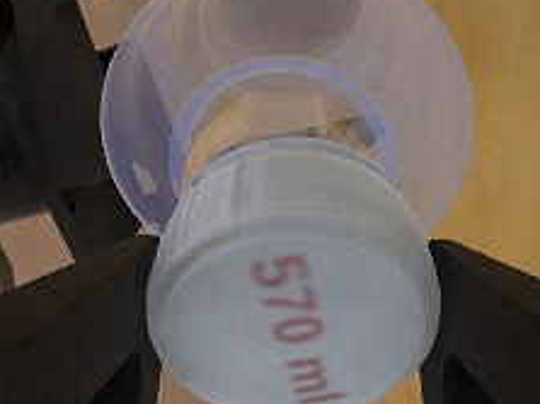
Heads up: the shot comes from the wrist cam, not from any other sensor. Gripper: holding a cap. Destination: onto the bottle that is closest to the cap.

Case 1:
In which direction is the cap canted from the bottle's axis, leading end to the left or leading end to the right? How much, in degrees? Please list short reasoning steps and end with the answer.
Leading end at (292, 242)
10 mm back along its center line: (293, 289)
If it were straight, that would be at (291, 283)
The difference has a component of 1.8 px to the right
At about 8.45 px/mm, that's 1.8 / 8.45 = 0.2 mm
Its back end leans asin(0.2 / 10) = 1° that way, so its leading end points to the left
Final answer: 1 degree left
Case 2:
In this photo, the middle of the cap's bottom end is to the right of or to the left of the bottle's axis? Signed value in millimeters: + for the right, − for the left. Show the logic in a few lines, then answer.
Leading end at (292, 242), bottle at (277, 216)
Gap along the axis ≈ 1.9 mm
Pushed straight on, it lands at (292, 235)
Its miss has a component of 15.7 px to the right
Scale that way ≈ 7.44 px/mm
Offset = 15.7 / 7.44 = 2.1 mm
Final answer: 2.1
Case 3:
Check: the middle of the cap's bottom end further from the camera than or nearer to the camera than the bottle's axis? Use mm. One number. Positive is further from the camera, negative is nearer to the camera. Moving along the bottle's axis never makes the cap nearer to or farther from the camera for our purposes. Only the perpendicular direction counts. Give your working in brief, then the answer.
Leading end at (292, 242), bottle at (277, 216)
Gap along the axis ≈ 1.9 mm
Pushed straight on, it lands at (292, 235)
Its miss has a component of 17.8 px further from the camera
Scale that way ≈ 6.42 px/mm
Offset = 17.8 / 6.42 = 2.8 mm
Final answer: 2.8
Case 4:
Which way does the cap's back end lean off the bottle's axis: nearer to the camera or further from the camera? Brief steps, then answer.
If it were straight, the cap would be seen about 30° from end-on
It's seen about 35° from end-on
Its back end leans 35 - 30 = 5° further from the camera, so its leading end points nearer to the camera
Final answer: Further
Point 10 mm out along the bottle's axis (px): (274, 255)
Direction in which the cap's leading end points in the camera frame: [0.02, -0.29, 0.96]
